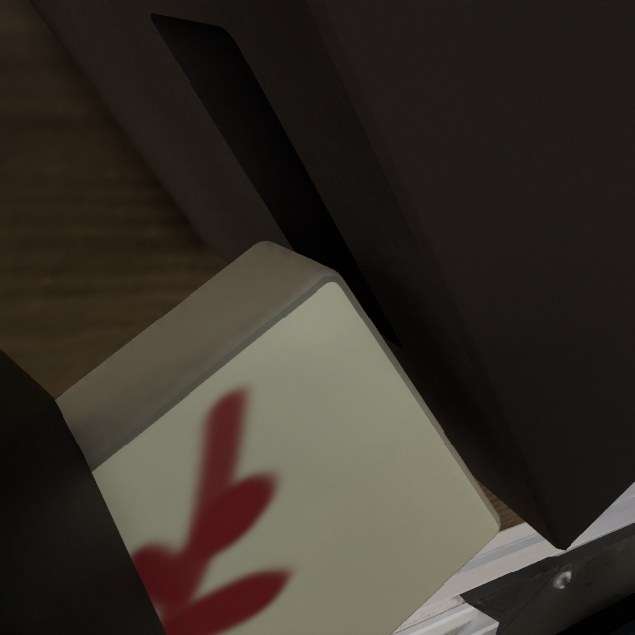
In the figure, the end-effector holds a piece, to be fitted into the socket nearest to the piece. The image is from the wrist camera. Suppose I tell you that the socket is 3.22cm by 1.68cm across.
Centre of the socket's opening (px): (283, 192)
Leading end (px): (390, 374)
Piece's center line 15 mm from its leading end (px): (260, 494)
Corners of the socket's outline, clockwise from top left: (146, 12), (228, 27), (405, 353), (315, 285)
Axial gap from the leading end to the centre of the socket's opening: 2.9 mm
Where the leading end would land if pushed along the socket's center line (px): (415, 353)
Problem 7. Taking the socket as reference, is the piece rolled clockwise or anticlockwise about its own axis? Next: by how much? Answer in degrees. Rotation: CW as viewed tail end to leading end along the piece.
Anticlockwise, 13 degrees
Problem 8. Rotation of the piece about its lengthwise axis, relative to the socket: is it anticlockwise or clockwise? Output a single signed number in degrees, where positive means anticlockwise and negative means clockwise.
+13
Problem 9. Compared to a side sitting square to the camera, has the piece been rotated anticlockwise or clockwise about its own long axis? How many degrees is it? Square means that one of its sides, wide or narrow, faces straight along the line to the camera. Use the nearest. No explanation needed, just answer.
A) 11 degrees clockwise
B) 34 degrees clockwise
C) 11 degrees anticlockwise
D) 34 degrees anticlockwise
B
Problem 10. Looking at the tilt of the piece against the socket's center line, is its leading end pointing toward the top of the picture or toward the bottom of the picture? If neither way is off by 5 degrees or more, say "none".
none
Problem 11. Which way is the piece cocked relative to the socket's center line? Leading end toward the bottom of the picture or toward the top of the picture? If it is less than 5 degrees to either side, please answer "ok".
ok
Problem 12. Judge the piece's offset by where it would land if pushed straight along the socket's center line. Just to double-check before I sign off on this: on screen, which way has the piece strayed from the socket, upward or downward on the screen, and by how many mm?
Downward, 18.0 mm
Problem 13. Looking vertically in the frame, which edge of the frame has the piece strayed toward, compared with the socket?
The bottom edge
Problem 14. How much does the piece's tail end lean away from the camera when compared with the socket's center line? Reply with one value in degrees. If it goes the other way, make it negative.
+1
